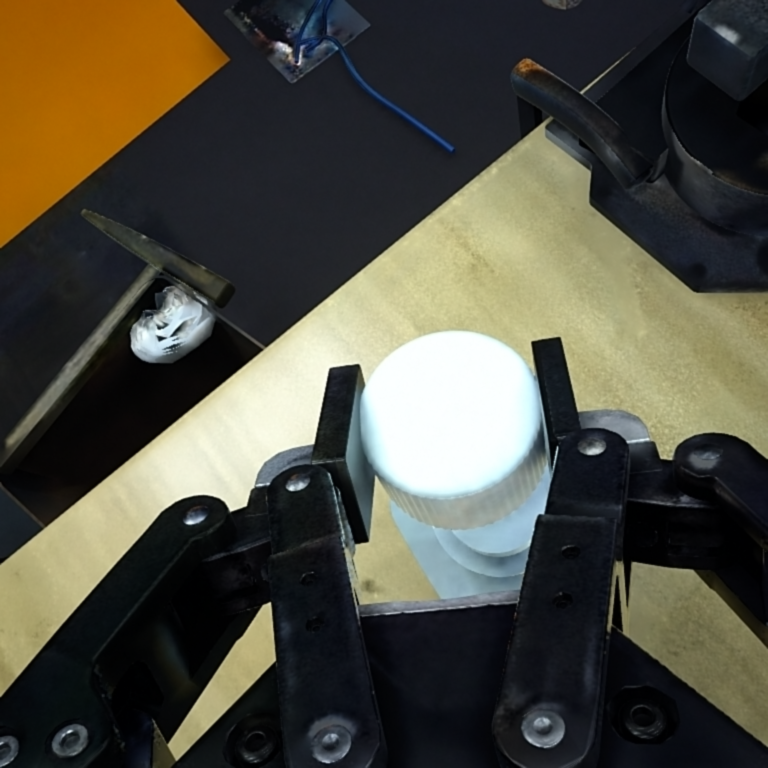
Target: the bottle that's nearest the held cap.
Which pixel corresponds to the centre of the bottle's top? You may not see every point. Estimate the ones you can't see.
[493, 499]
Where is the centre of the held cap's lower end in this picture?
[460, 446]
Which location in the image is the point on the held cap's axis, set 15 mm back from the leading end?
[450, 419]
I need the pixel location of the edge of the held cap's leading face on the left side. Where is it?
[376, 451]
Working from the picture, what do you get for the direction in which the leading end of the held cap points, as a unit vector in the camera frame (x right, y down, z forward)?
[0.23, 0.46, 0.86]
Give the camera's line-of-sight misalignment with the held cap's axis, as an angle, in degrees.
25
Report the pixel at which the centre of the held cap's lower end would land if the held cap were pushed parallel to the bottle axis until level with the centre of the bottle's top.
[476, 473]
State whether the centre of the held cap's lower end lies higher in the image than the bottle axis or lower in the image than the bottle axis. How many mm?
7.4 mm higher
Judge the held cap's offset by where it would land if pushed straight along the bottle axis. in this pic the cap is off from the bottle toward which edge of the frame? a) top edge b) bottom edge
a
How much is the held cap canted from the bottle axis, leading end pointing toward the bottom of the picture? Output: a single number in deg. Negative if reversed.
11
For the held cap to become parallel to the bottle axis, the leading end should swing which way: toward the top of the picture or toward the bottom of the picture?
Up
